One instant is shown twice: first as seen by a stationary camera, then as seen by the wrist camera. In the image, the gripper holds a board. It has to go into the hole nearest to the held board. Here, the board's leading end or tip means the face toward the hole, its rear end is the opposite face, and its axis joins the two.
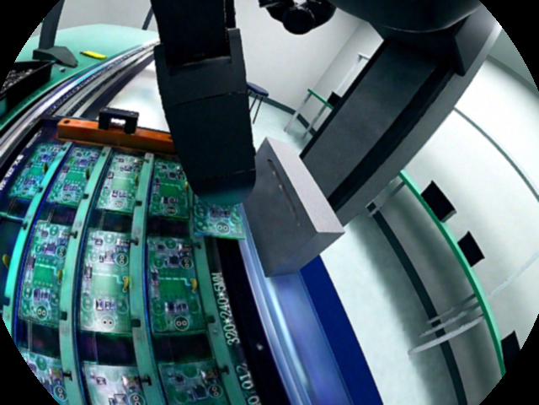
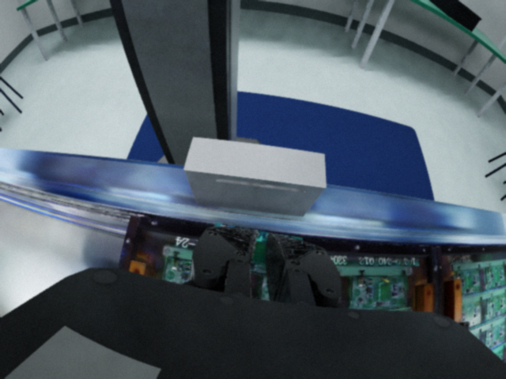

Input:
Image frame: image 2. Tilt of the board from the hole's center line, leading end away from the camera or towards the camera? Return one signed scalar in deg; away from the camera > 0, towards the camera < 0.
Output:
0.9
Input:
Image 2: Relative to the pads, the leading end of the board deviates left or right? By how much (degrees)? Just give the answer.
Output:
left, 0.2°
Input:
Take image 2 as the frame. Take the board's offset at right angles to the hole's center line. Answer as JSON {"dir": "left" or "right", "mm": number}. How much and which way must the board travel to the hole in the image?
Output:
{"dir": "left", "mm": 1.4}
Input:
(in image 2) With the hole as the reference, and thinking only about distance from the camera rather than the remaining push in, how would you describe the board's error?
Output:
Further from the camera than the target
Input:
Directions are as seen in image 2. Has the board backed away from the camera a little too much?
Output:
Yes
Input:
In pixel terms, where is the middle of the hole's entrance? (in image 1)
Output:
(282, 186)
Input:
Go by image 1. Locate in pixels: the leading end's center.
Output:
(238, 197)
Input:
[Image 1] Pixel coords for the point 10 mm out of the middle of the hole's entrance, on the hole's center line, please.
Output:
(271, 184)
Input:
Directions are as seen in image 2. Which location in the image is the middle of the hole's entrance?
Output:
(261, 185)
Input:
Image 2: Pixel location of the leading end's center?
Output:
(259, 230)
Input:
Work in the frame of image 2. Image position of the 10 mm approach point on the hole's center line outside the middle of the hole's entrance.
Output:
(260, 197)
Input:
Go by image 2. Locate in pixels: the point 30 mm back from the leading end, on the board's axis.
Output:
(252, 270)
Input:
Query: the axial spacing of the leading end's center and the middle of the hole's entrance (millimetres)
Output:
29.8 mm
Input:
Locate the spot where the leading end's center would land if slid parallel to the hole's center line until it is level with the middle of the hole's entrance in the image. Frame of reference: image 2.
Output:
(262, 194)
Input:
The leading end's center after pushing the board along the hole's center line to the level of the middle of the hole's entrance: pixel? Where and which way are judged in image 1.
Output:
(273, 202)
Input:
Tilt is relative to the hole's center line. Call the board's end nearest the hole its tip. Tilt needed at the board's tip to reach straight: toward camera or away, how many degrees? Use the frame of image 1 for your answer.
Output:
Away, 2.5°
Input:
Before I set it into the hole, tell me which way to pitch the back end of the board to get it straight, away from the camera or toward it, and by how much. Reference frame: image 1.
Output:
Toward the camera by 2.5°
